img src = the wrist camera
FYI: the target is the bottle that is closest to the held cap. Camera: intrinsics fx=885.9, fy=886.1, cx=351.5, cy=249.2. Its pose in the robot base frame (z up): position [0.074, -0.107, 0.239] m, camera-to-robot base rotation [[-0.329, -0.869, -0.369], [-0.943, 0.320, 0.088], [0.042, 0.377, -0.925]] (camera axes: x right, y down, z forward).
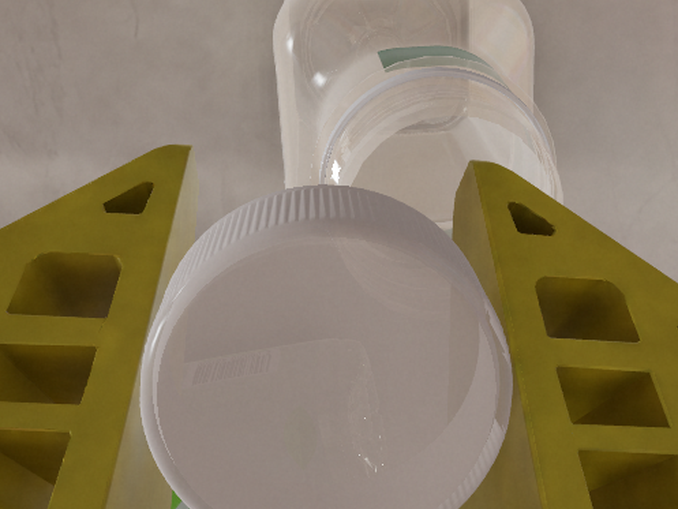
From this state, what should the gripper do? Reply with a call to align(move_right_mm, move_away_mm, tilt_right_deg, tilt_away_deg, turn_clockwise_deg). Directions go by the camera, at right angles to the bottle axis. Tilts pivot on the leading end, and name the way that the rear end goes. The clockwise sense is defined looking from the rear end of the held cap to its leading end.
align(20.2, -0.1, -2, 5, 0)
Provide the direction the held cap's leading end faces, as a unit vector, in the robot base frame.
[-0.09, 0.04, -0.99]
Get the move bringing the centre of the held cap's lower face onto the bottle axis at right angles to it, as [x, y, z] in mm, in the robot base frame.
[-2.5, -20.0, 0.0]
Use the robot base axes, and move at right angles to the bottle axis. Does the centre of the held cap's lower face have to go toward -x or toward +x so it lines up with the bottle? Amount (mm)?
-x, 2.5 mm
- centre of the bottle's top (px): x=449, y=218
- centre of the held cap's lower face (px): x=325, y=346
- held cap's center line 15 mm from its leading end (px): x=328, y=402
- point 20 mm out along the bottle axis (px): x=470, y=270
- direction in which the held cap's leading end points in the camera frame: [-0.05, -0.28, 0.96]
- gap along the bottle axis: 32.7 mm
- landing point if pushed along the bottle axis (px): x=322, y=246
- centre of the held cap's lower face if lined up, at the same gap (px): x=488, y=312
